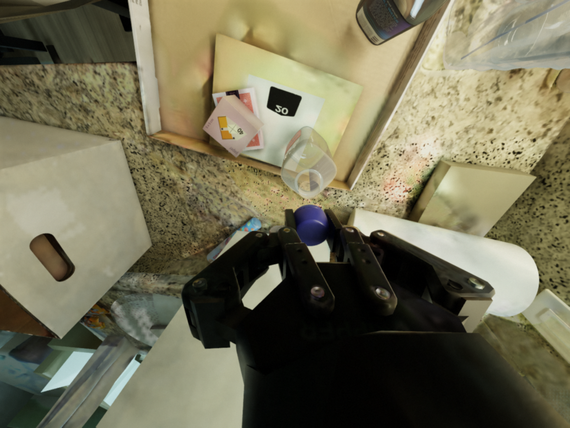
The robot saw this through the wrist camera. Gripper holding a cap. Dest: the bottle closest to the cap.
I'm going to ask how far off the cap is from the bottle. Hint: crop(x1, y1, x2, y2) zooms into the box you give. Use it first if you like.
crop(250, 150, 350, 250)
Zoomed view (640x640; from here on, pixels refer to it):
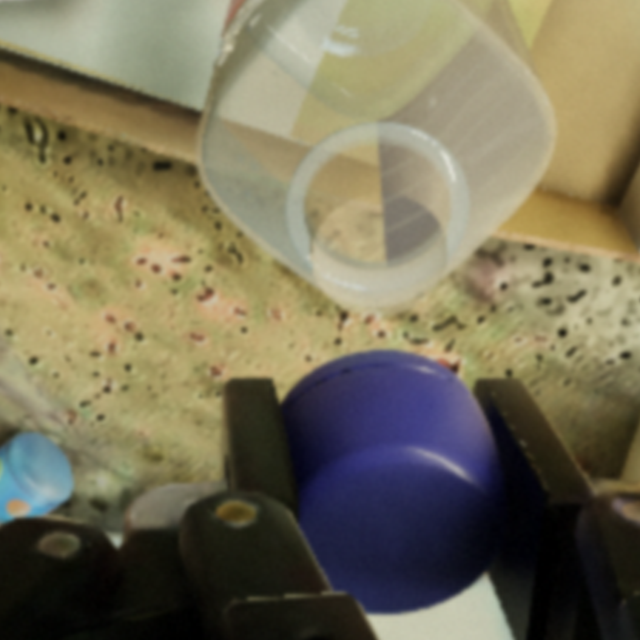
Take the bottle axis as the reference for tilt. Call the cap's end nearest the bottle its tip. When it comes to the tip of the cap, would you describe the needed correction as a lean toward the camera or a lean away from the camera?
Away
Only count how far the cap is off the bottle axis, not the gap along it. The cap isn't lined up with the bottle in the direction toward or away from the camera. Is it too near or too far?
Too far
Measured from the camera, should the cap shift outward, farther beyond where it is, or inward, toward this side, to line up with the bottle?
Inward
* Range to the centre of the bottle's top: 20.8 cm
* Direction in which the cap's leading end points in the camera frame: [-0.02, -0.60, 0.80]
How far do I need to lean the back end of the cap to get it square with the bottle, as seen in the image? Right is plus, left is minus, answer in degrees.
-5°
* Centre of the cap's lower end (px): [373, 433]
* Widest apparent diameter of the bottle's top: 139 px
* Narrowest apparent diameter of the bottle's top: 121 px
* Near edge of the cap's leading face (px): [369, 345]
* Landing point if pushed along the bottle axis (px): [367, 273]
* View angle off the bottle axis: 27°
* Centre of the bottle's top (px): [379, 257]
